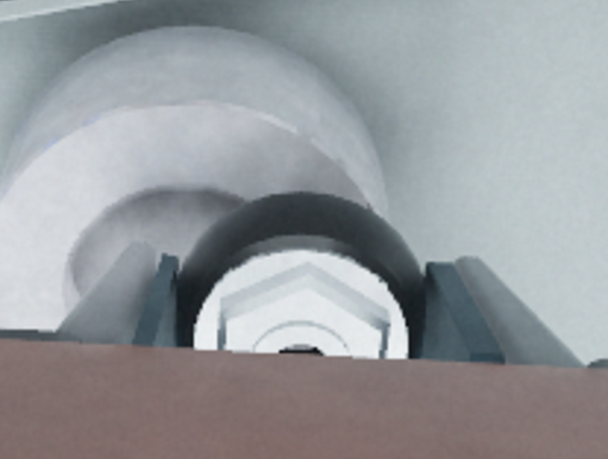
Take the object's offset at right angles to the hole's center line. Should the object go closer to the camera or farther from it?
Farther
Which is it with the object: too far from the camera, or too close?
Too close to the camera, 7.3 mm.
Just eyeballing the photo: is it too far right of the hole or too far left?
It's too far right.
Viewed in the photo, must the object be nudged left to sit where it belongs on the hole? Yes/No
Yes
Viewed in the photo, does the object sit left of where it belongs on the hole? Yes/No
No
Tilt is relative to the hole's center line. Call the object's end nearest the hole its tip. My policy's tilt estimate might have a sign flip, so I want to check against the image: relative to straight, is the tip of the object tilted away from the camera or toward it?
The tip is tilted away from the camera.
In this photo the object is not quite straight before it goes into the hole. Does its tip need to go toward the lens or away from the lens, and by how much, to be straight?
Toward the lens, 3°
